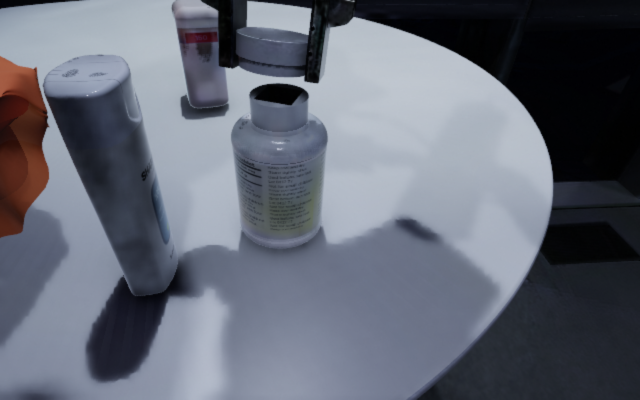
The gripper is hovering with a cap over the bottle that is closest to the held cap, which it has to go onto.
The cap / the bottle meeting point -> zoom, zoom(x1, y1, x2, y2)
zoom(210, 0, 350, 140)
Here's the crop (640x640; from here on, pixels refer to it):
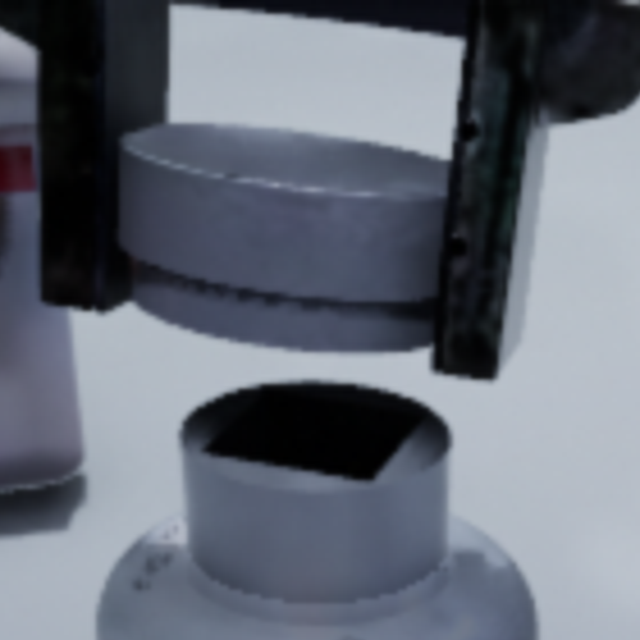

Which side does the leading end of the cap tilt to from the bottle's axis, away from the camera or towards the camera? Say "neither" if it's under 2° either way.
Towards

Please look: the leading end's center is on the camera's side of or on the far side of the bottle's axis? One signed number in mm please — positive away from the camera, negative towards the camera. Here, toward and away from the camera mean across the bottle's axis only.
2.0

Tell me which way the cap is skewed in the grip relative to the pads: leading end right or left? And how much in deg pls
0.3° left

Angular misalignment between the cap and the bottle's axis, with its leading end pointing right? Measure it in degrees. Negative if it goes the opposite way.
-5.0

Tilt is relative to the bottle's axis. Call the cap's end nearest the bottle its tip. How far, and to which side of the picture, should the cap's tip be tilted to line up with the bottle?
5.0° to the right

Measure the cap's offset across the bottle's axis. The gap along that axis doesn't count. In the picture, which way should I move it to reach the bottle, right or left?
right
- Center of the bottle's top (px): (316, 432)
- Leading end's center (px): (293, 310)
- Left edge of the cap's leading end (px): (131, 293)
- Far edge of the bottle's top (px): (314, 380)
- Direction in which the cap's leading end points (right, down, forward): [-0.13, 0.85, 0.52]
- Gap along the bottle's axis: 13.8 mm
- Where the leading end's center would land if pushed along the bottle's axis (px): (296, 426)
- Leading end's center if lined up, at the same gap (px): (314, 317)
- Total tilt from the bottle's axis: 8.5°
